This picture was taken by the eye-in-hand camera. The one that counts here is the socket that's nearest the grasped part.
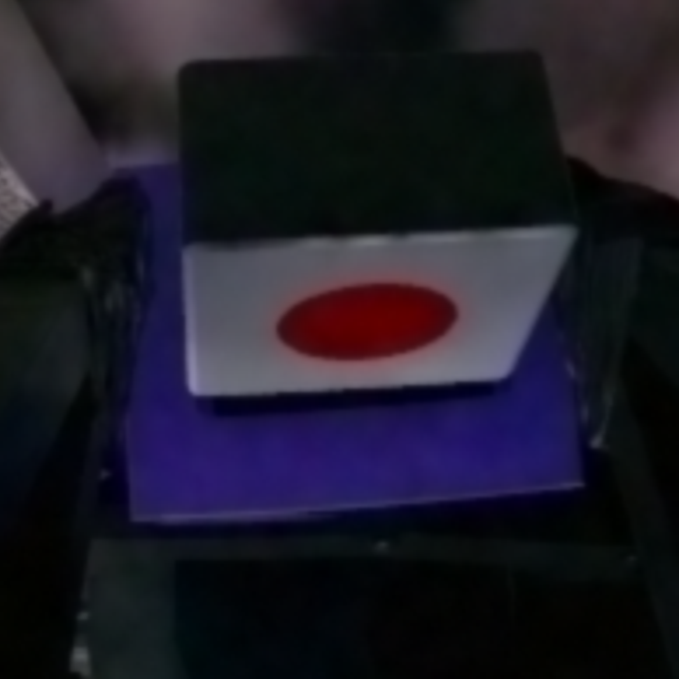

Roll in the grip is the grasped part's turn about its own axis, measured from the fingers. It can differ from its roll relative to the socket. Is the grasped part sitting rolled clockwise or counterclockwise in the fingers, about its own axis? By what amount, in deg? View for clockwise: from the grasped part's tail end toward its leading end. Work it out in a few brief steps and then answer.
Across its leading end, its midline runs from (185, 319) to (499, 303)
Square in the fingers, that would run from (185, 312) to (500, 309)
So it's rolled about 3° counterclockwise
Answer: Counterclockwise, 3°

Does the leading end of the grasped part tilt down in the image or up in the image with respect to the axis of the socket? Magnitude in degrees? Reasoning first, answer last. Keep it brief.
Leading end at (344, 312)
30 mm back along its center line: (362, 177)
If it were straight, that would be at (342, 284)
The difference has a component of 110.1 px up in the image
At about 10.19 px/mm, that's 110.1 / 10.19 = 10.8 mm
Its tail end leans asin(10.8 / 30) = 21° that way, so its leading end points down in the image
Answer: Down, 21°

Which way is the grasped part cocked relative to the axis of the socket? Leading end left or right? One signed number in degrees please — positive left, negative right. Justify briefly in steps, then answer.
Leading end at (344, 312)
30 mm back along its center line: (362, 177)
If it were straight, that would be at (342, 284)
The difference has a component of 21.3 px right
At about 10.33 px/mm, that's 21.3 / 10.33 = 2.1 mm
Its tail end leans asin(2.1 / 30) = 4° that way, so its leading end points left
Answer: +4

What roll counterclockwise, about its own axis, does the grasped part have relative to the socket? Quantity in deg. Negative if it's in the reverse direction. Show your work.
Across its leading end, its midline runs from (185, 319) to (499, 303)
Matched to the socket, that would run from (185, 319) to (499, 302)
So it's rolled about 0°
Answer: 0
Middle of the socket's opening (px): (347, 319)
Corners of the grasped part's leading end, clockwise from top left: (183, 244), (487, 229), (511, 380), (188, 399)
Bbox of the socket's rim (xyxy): [185, 218, 512, 419]
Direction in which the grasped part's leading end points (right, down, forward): [-0.01, 0.61, 0.79]

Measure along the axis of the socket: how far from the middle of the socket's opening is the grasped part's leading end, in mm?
Hard to tell from nearly end-on: about 0 to 8 mm. A look from the side would help.
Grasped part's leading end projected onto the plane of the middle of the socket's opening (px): (344, 316)
